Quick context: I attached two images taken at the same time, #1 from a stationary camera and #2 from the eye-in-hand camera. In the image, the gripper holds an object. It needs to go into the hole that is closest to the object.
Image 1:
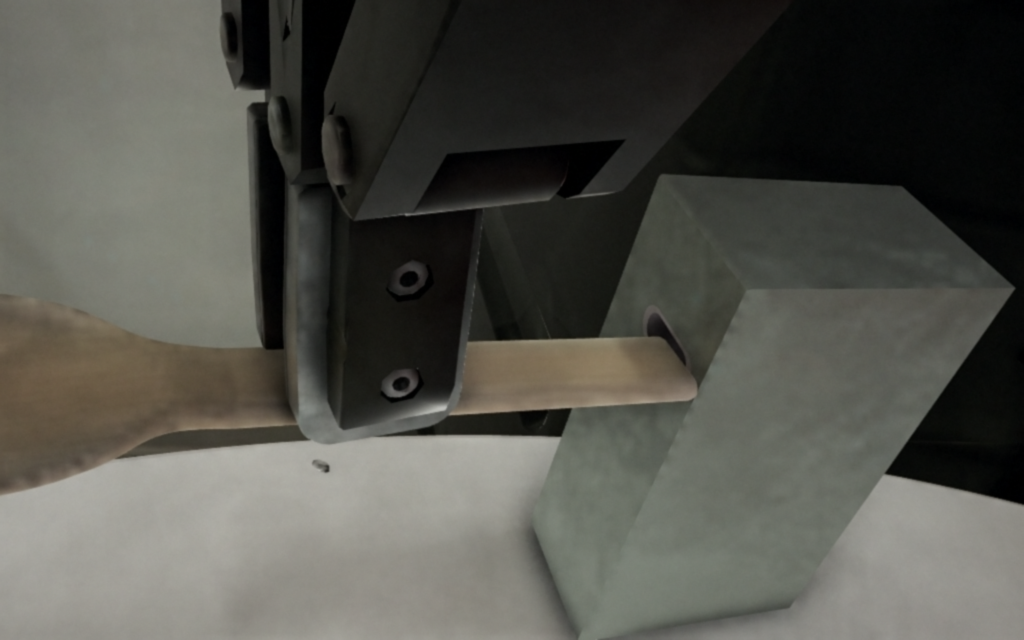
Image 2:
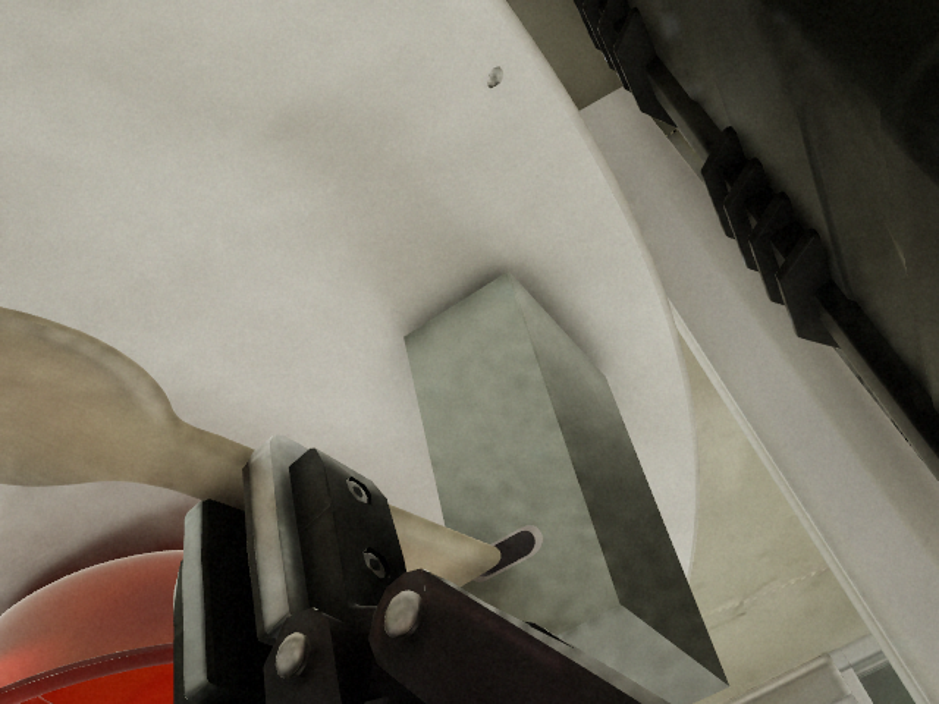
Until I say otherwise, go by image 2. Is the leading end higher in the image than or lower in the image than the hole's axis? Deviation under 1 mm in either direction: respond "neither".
lower

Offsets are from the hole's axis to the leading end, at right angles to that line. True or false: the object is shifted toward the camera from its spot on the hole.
False

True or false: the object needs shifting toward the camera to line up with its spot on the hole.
True

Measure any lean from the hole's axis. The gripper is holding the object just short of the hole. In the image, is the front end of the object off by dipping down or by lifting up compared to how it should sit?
up

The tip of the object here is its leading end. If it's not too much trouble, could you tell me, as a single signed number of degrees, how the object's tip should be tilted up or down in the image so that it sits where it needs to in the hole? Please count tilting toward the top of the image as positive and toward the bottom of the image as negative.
-8°
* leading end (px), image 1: (677, 367)
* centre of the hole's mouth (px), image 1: (665, 345)
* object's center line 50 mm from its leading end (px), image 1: (406, 377)
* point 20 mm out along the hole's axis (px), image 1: (562, 349)
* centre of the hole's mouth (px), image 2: (504, 553)
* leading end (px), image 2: (476, 568)
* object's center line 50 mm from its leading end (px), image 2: (306, 507)
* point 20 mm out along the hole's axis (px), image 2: (451, 516)
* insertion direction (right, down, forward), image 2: [0.54, 0.50, 0.68]
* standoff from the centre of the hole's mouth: 1.1 mm
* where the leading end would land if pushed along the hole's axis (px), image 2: (479, 570)
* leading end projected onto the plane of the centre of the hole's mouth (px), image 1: (683, 367)
